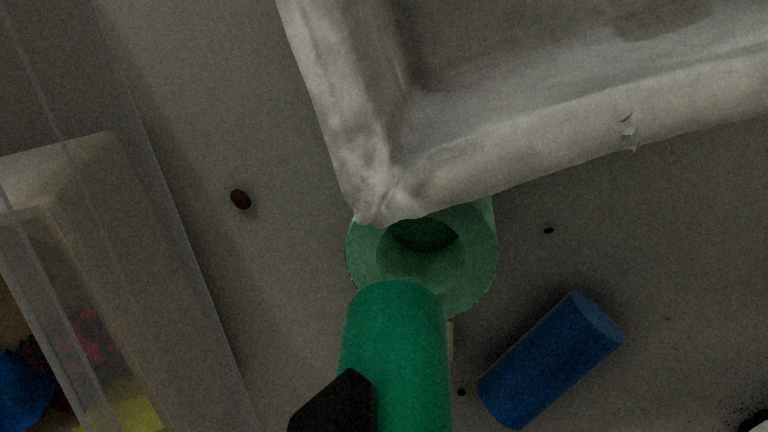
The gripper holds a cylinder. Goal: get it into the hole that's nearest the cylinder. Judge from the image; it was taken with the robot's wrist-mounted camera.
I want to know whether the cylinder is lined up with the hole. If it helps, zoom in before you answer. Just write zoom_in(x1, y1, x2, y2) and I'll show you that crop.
zoom_in(230, 52, 610, 432)
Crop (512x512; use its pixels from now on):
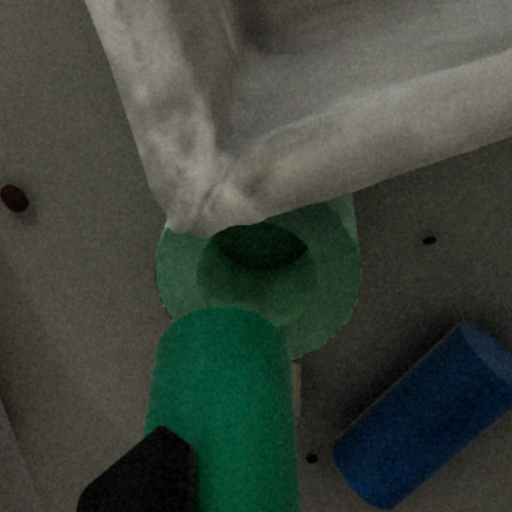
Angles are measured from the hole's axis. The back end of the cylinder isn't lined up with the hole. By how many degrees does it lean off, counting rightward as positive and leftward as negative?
+5°
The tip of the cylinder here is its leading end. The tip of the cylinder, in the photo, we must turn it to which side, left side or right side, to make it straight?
right
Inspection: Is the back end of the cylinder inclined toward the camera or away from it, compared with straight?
The back end is inclined 7° away from the camera.
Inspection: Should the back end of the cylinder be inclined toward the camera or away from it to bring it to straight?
The back end should be inclined 7° toward the camera.
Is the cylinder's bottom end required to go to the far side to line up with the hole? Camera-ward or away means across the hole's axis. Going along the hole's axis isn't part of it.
no
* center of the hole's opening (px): (256, 277)
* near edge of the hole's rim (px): (264, 222)
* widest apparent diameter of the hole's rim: 121 px
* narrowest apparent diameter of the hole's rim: 106 px
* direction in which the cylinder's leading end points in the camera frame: [0.04, -0.51, 0.86]
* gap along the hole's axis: 0.034 m
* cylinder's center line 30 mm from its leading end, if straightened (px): (207, 452)
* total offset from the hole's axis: 0.006 m
